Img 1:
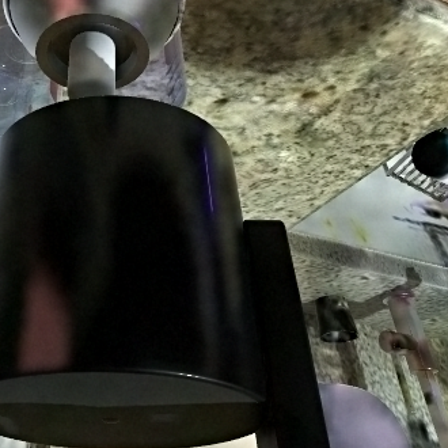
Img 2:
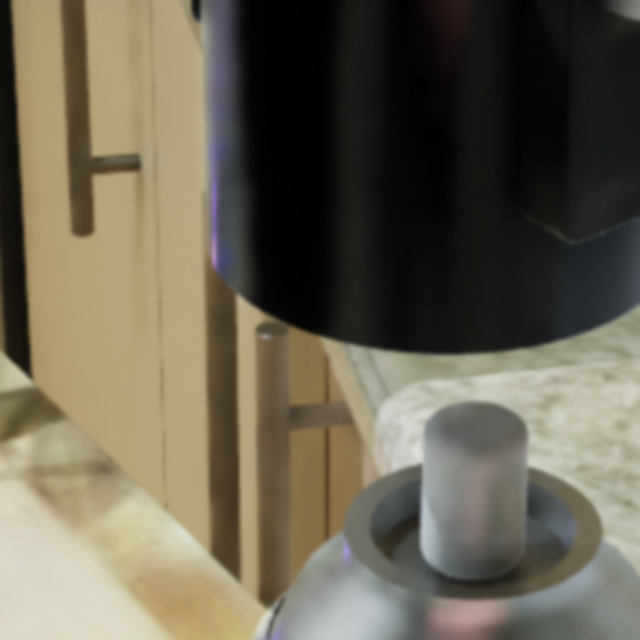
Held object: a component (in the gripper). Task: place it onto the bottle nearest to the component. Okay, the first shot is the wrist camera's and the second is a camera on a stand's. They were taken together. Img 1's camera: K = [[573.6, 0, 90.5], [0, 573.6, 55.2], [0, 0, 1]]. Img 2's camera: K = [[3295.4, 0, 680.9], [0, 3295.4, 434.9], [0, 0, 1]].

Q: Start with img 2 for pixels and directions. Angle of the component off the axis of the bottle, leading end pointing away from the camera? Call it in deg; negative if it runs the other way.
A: +1

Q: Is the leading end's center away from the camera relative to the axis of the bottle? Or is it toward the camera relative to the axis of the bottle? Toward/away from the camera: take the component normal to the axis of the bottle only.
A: Away
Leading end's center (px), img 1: (111, 171)
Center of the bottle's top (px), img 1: (91, 96)
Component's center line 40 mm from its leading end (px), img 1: (110, 375)
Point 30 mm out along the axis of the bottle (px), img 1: (88, 207)
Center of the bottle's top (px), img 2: (475, 423)
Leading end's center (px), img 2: (442, 236)
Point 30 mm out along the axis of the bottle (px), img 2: (482, 186)
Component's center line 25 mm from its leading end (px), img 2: (445, 30)
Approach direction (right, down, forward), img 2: [-0.06, 0.85, 0.52]
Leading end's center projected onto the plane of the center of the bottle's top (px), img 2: (438, 408)
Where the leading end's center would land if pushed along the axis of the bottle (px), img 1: (111, 93)
